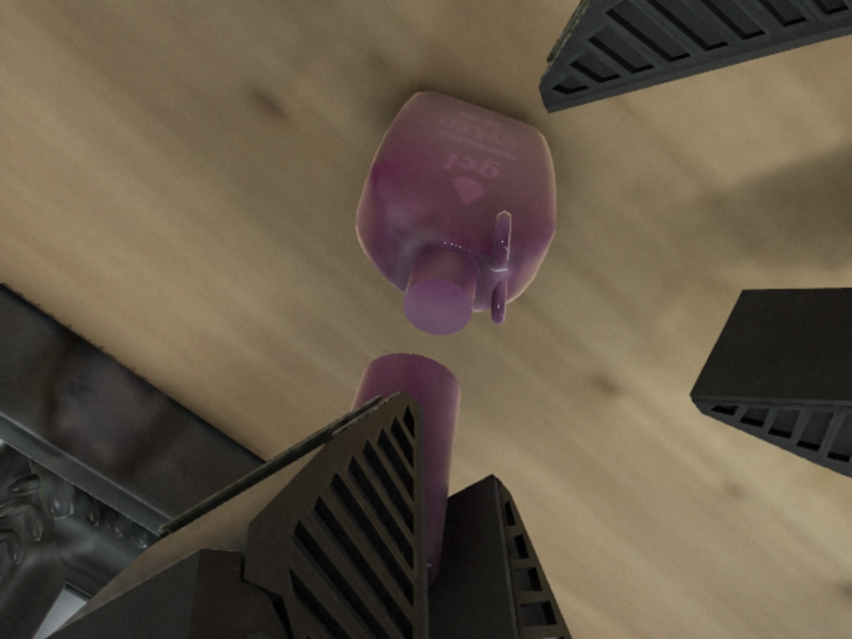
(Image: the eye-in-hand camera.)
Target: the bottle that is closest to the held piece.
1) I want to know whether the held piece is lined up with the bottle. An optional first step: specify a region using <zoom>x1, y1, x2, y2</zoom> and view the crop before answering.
<zoom>280, 270, 500, 490</zoom>
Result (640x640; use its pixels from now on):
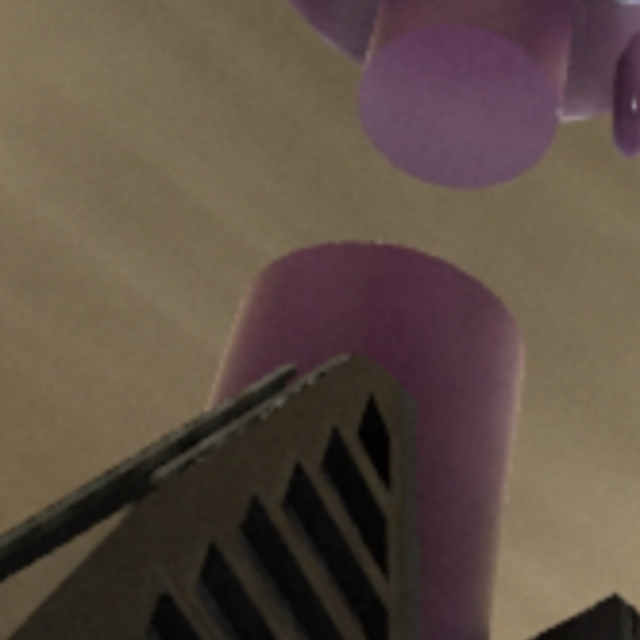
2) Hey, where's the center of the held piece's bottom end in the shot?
[383, 331]
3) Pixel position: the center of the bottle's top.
[457, 108]
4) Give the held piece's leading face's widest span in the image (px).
292 px
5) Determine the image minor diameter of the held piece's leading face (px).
184 px
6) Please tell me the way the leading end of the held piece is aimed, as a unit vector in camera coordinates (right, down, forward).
[0.16, -0.71, 0.68]
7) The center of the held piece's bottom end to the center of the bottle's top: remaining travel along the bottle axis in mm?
16 mm
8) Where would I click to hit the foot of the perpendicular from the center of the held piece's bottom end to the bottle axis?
[420, 293]
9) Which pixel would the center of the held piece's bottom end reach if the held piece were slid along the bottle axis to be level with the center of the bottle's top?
[423, 145]
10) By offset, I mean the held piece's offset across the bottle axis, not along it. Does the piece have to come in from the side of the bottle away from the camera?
Yes
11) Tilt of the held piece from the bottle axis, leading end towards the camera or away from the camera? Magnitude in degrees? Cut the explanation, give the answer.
Towards, 9°
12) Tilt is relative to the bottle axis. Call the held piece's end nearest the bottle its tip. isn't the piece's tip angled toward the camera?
yes
